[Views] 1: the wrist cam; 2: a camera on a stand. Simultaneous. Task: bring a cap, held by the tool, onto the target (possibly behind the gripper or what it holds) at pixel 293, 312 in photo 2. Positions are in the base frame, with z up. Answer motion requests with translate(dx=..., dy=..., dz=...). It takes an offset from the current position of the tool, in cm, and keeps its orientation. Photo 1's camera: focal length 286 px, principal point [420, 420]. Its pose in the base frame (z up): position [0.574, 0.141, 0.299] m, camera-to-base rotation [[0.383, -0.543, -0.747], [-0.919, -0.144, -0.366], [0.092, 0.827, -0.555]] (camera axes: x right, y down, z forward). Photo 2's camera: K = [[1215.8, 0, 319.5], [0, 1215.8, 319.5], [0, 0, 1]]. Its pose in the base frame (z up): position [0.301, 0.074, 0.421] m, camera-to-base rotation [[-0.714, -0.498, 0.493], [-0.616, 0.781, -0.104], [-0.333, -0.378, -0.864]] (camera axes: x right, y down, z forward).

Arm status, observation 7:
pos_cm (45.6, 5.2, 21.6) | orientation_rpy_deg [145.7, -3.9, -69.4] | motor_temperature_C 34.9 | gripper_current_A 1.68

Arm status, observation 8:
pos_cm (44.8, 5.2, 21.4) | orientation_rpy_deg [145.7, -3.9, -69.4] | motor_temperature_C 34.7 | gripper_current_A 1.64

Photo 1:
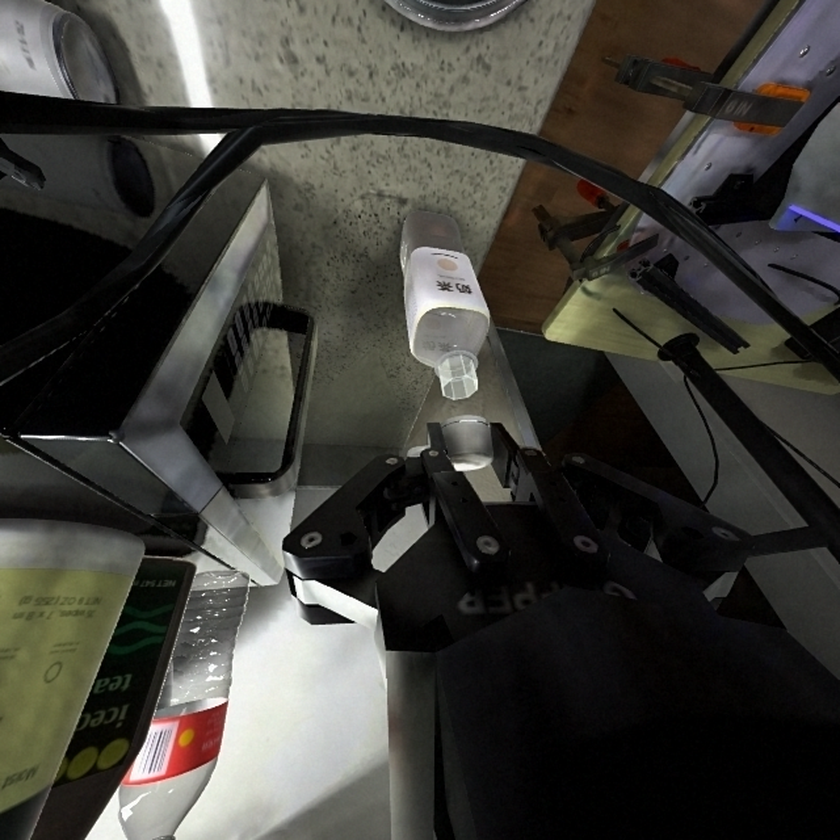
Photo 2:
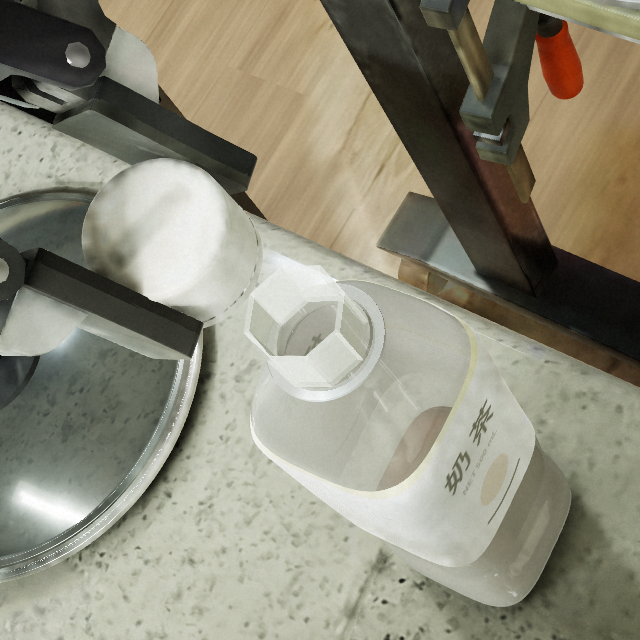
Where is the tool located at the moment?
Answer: (44.8, 5.2, 21.4)
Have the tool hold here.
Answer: translate(dx=0.0, dy=0.0, dz=0.0)
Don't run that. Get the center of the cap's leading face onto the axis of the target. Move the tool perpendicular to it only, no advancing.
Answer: translate(dx=-0.6, dy=-0.8, dz=0.0)
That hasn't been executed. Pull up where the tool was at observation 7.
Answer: (45.6, 5.2, 21.6)
